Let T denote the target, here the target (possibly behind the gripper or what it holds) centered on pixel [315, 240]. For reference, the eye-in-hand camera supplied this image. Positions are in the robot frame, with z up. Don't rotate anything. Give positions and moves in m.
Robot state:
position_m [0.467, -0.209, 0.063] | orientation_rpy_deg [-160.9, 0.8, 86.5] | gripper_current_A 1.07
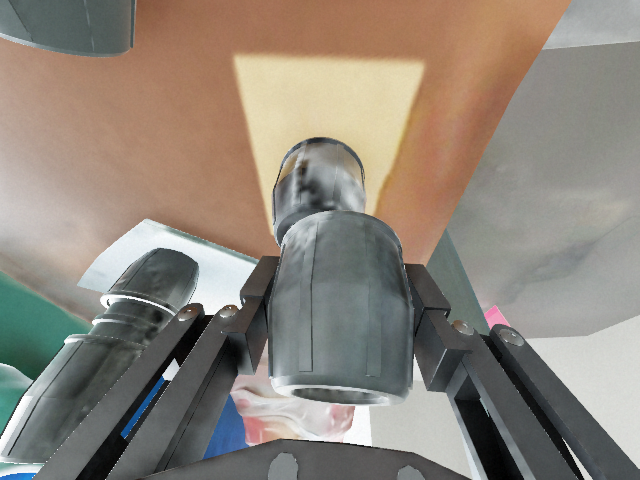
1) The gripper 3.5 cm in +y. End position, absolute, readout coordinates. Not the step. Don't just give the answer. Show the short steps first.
Now at [0.467, -0.209, 0.063]
Move by [0.000, 0.035, 0.000]
x: 0.467 + 0.000 = 0.467
y: -0.209 + 0.035 = -0.174
z: 0.063 + 0.000 = 0.063
Answer: [0.467, -0.174, 0.063]

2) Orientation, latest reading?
[-160.9, 0.8, 86.5]
